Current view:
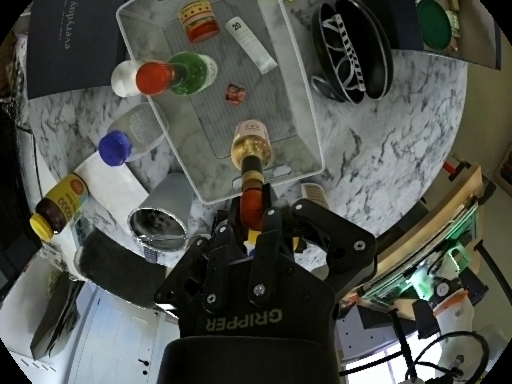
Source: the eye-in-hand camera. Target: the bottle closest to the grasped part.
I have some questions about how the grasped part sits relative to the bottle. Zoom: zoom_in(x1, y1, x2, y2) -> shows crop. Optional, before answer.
zoom_in(190, 140, 290, 240)
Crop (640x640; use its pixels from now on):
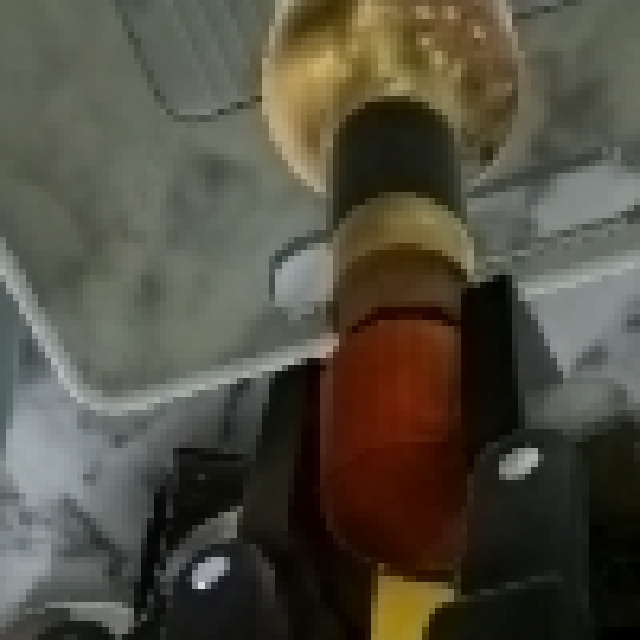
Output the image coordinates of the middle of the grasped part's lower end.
[410, 388]
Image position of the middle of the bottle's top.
[407, 361]
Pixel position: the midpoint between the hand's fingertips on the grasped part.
[423, 378]
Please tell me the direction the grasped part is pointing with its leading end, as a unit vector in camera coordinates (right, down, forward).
[0.01, -0.59, 0.81]
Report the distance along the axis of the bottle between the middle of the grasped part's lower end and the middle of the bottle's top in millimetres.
2 mm
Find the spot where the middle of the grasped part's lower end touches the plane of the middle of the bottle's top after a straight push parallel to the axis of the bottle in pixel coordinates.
[410, 379]
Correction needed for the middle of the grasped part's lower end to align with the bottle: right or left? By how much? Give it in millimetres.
0 mm
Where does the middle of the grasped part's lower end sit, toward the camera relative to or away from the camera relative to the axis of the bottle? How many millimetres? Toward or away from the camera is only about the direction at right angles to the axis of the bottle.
Away, 3 mm
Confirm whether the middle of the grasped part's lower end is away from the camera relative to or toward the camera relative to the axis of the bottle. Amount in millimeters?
Away, 3 mm
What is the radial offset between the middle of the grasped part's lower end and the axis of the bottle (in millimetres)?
3 mm
